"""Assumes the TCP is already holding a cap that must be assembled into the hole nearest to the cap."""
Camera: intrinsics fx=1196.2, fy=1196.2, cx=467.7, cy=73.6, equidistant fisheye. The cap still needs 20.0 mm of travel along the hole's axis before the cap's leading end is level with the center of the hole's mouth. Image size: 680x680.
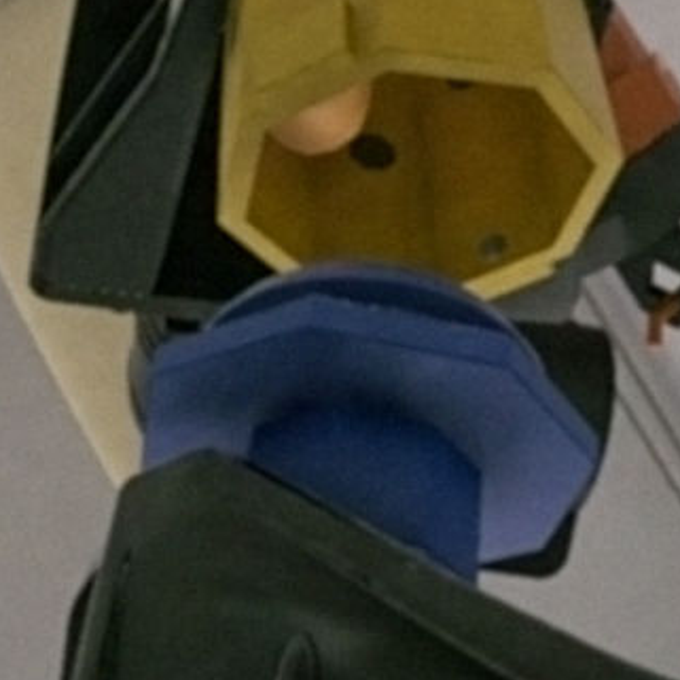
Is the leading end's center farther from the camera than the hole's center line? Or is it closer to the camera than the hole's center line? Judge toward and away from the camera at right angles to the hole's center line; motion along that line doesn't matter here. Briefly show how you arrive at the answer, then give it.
Leading end at (372, 362), hole at (419, 193)
Gap along the axis ≈ 20.0 mm
Pushed straight in, it lands at (363, 222)
Its miss has a component of 24.5 px farther from the camera
Scale that way ≈ 5.08 px/mm
Offset = 24.5 / 5.08 = 4.8 mm
Final answer: farther
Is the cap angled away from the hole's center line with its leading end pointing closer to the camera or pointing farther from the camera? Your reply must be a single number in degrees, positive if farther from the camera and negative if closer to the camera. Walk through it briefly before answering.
If it were straight, the cap would be seen about 59° from end-on
It's seen about 53° from end-on
Its back end leans 59 - 53 = 6° closer to the camera, so its leading end points farther from the camera
Final answer: +6
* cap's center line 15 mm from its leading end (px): (359, 474)
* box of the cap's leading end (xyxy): [215, 255, 531, 449]
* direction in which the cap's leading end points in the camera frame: [0.04, -0.63, 0.78]
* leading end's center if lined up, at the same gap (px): (434, 334)
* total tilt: 11°
